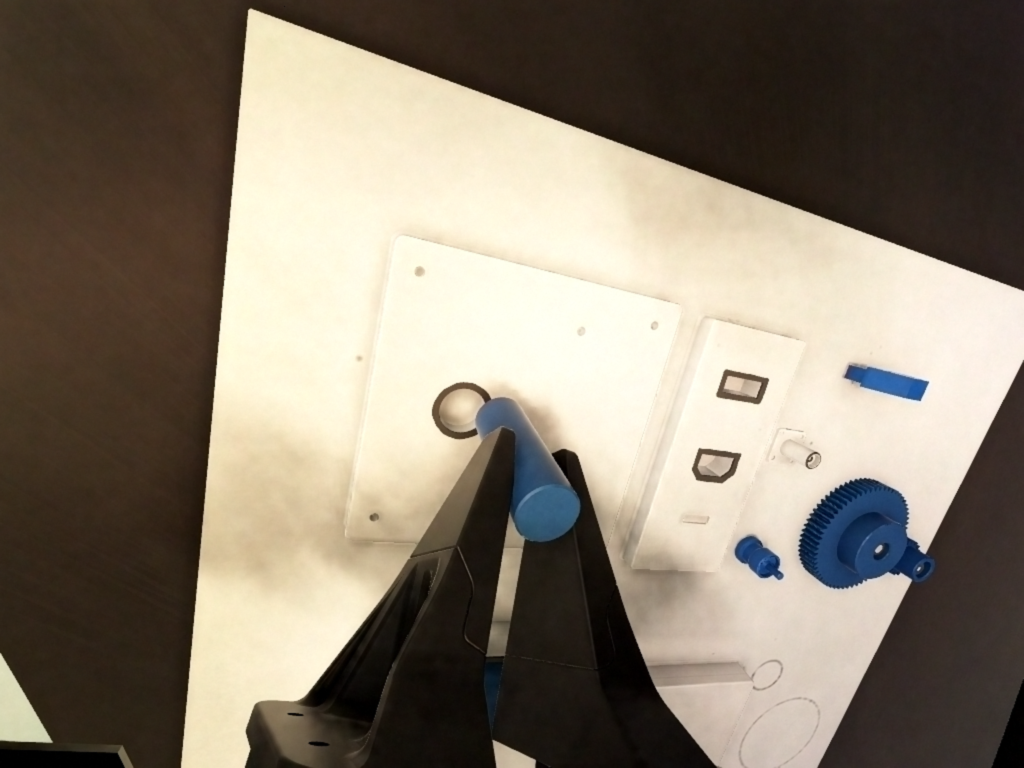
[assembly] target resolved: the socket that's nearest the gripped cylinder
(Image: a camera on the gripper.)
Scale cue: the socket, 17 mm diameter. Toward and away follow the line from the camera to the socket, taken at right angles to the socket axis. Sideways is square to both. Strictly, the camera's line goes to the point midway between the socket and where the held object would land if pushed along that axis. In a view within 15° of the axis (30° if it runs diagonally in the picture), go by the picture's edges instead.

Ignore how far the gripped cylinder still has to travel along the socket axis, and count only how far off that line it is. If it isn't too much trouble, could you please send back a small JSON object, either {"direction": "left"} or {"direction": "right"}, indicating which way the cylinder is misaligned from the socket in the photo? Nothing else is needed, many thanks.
{"direction": "right"}

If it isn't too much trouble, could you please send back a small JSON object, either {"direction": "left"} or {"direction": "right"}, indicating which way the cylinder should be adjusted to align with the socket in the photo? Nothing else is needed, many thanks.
{"direction": "left"}

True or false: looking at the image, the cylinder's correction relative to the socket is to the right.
False

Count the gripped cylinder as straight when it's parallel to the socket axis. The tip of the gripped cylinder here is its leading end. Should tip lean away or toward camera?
away

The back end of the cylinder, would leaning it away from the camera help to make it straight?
No
